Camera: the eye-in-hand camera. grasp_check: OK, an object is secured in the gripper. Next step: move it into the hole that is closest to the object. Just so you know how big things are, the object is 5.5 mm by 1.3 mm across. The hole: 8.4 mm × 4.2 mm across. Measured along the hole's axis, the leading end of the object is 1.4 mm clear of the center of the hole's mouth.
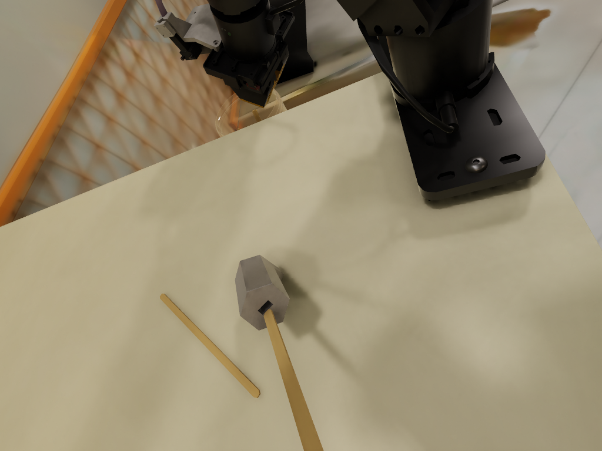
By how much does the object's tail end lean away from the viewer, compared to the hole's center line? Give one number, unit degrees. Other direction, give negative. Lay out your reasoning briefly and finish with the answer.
If it were straight, the object would be seen about 29° from end-on
It's seen about 29° from end-on
Its tail end leans 29 - 29 = 0°
Answer: 0
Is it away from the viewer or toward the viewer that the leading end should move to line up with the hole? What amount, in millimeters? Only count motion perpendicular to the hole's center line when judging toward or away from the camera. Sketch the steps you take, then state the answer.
Leading end at (267, 311), hole at (265, 307)
Gap along the axis ≈ 1.4 mm
Pushed straight in, it lands at (267, 310)
Its miss has a component of 3.4 px away from the viewer
Scale that way ≈ 1.58 px/mm
Offset = 3.4 / 1.58 = 2.2 mm
Answer: toward, 2.2 mm
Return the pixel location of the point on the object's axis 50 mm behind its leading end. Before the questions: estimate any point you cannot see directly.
(286, 369)
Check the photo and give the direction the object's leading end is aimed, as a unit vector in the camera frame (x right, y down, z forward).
[-0.26, -0.20, 0.94]
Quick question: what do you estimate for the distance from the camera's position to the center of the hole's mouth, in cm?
18.1 cm
